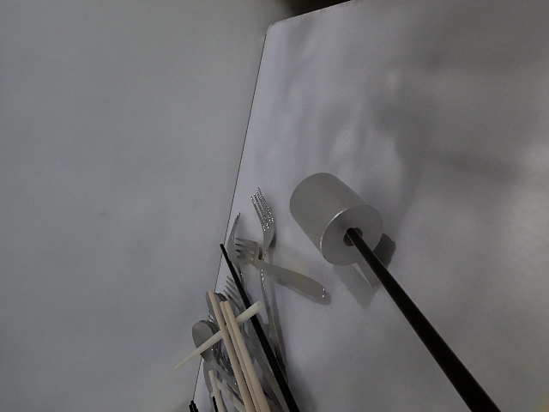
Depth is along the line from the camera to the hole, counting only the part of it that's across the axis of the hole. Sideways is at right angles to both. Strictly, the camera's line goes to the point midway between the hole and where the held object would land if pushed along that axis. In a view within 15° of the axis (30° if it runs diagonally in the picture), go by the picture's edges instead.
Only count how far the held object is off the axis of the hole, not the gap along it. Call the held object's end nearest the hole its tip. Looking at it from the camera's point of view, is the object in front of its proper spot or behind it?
front
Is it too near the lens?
Yes
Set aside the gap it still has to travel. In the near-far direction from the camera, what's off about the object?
It's too near the camera.
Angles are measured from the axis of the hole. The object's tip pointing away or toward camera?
away
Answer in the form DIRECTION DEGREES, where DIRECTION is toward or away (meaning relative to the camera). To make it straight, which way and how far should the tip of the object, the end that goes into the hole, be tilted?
toward 7.3
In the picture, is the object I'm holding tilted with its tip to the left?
No
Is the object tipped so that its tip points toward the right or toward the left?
Its tip points toward the right.
